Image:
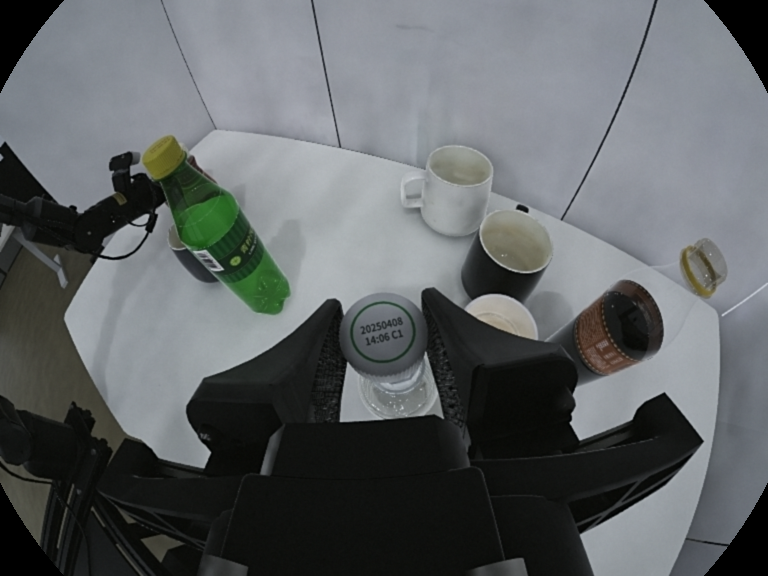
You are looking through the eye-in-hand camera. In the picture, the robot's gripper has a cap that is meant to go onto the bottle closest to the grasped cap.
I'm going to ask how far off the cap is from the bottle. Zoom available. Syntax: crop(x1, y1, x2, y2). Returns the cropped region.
crop(330, 290, 460, 420)
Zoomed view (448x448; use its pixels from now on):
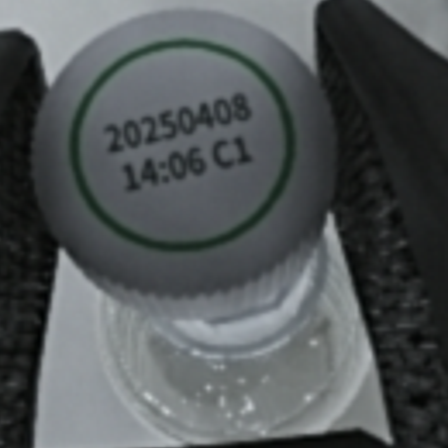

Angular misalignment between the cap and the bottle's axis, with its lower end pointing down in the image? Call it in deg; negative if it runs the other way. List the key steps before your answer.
Lower end at [190, 183]
10 mm back along its center line: [184, 155]
If it were straight, that would be at [184, 155]
The difference has a component of 0.1 px down in the image
At about 9.31 px/mm, that's 0.1 / 9.31 = 0.0 mm
Its rear end leans asin(0.0 / 10) = 0° that way
Answer: 0

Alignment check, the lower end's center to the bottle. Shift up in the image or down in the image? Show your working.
Lower end at [190, 183], bottle at [225, 239]
Gap along the axis ≈ 36.7 mm
Pushed straight on, it lands at [206, 256]
Its miss has a component of 16.2 px down in the image
Scale that way ≈ 6.66 px/mm
Offset = 16.2 / 6.66 = 2.4 mm
Answer: up
